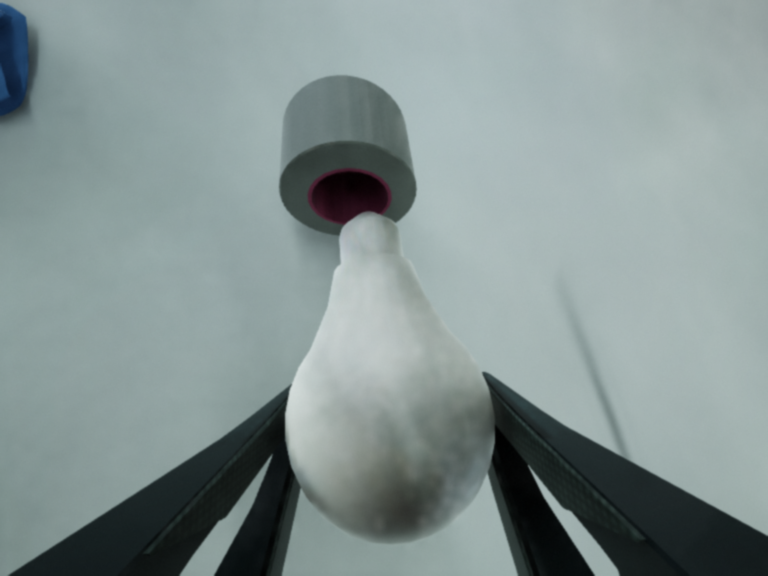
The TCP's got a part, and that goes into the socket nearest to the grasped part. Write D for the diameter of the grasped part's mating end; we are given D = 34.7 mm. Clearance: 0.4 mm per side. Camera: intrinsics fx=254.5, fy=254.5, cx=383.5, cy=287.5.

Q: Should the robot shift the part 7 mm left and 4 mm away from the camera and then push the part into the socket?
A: Yes. It's already straight, so go ahead.
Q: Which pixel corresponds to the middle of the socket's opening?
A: (350, 200)
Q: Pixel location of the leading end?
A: (367, 218)
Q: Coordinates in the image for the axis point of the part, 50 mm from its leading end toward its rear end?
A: (380, 331)
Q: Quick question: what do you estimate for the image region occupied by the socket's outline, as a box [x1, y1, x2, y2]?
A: [311, 171, 388, 223]
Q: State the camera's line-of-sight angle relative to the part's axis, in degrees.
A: 54.5°
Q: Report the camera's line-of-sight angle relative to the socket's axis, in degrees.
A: 50.5°
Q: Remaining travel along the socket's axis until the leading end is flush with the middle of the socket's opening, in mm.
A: 14 mm
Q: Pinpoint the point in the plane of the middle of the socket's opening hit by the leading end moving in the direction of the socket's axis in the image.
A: (365, 193)
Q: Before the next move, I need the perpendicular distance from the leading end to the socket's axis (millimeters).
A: 8 mm
